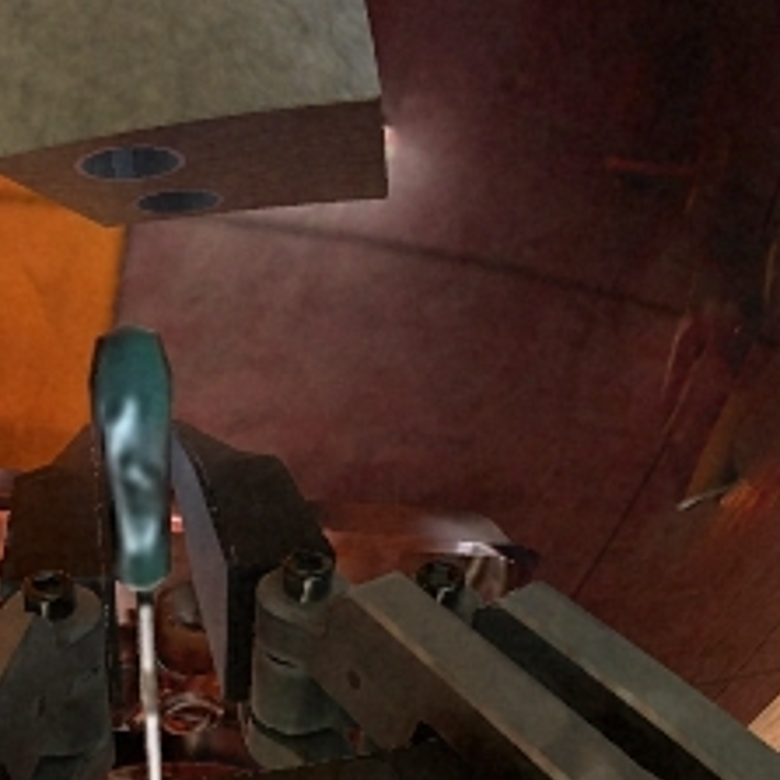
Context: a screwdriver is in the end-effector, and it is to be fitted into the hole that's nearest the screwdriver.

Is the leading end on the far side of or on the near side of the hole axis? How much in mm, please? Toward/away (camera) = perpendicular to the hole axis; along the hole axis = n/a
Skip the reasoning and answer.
3.7 mm to the far side

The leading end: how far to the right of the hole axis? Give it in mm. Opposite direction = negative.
-2.1

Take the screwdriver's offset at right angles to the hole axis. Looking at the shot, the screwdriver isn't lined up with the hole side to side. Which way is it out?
Left

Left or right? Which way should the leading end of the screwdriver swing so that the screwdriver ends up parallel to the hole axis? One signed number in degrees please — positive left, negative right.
-0.8

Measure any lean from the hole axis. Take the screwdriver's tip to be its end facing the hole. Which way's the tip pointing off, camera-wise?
Toward the camera.

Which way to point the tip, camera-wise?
Away from the camera.
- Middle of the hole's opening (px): (130, 164)
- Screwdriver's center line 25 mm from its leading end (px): (136, 462)
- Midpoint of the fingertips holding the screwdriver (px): (132, 434)
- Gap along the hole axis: 27.5 mm
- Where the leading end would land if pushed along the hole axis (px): (118, 171)
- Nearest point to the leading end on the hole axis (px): (139, 318)
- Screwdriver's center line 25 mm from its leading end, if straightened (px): (134, 463)
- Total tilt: 5.1 degrees
